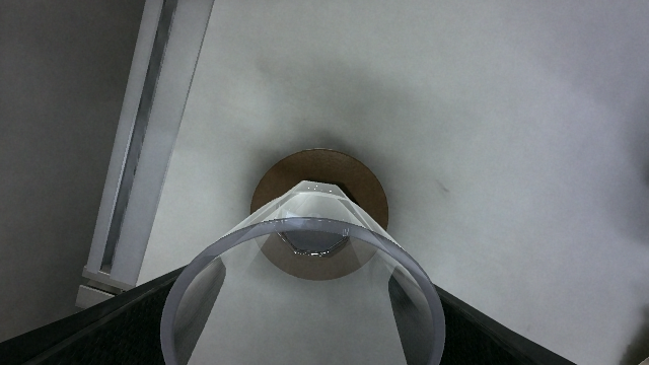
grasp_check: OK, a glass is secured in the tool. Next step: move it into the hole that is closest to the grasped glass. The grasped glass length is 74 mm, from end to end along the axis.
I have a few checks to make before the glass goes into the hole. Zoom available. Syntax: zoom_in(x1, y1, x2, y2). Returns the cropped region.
zoom_in(170, 55, 480, 365)
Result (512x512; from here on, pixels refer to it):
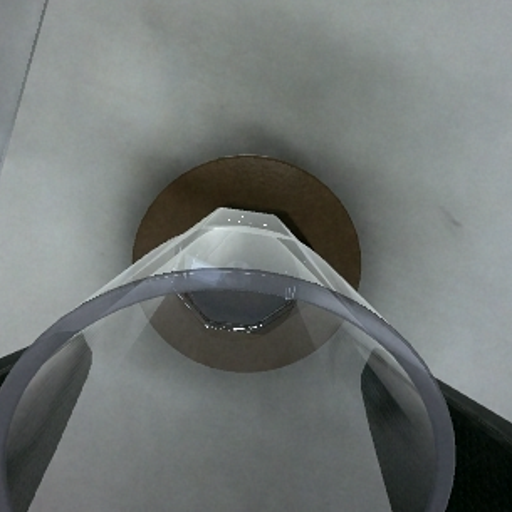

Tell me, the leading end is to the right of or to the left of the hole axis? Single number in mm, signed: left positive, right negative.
+3.3

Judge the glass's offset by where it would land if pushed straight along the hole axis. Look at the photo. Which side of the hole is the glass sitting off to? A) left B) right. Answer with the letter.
A

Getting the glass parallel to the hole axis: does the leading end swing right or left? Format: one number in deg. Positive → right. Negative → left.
0

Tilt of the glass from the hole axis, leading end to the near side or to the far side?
Near side

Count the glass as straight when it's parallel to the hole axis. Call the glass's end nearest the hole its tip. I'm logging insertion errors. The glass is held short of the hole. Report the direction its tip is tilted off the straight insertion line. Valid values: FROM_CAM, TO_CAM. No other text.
TO_CAM
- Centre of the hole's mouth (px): (247,271)
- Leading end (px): (238,272)
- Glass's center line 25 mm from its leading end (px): (235,308)
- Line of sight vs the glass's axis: 23 degrees
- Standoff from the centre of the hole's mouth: 3.3 mm
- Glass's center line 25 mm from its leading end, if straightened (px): (235,305)
